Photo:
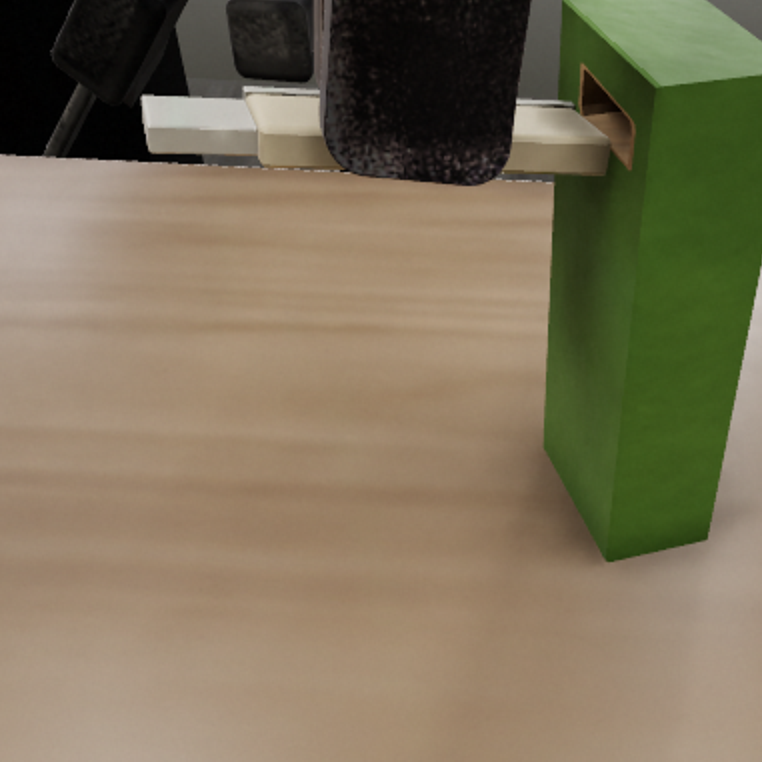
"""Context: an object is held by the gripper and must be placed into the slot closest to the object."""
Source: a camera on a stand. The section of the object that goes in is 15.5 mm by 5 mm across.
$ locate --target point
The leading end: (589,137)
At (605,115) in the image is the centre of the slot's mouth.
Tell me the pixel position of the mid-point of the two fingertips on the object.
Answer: (409,146)
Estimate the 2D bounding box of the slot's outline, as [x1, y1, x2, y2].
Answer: [581, 69, 631, 163]
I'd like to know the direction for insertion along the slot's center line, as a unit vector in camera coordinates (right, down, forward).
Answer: [0.95, -0.21, 0.23]
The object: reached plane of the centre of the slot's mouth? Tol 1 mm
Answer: Yes
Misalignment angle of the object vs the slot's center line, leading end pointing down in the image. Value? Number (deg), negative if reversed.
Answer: 8
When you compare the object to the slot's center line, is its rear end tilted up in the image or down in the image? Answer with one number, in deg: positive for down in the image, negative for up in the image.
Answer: -8
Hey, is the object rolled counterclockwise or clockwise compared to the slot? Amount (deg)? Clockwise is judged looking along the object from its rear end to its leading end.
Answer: 6 deg counterclockwise
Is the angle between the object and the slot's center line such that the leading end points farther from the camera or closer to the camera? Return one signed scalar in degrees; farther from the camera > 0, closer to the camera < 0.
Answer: 3
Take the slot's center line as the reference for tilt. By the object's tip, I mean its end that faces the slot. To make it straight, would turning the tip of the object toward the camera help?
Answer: Yes
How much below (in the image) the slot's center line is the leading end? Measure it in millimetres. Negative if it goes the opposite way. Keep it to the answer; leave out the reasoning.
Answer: 2.4
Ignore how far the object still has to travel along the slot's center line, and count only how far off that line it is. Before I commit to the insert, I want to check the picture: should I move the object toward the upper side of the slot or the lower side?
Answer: Move it toward the upper side in the picture.
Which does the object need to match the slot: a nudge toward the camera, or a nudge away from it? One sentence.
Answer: It needs a nudge toward the camera.
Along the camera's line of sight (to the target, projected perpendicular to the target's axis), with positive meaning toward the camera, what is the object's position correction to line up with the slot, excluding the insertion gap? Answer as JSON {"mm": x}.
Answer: {"mm": 5.5}
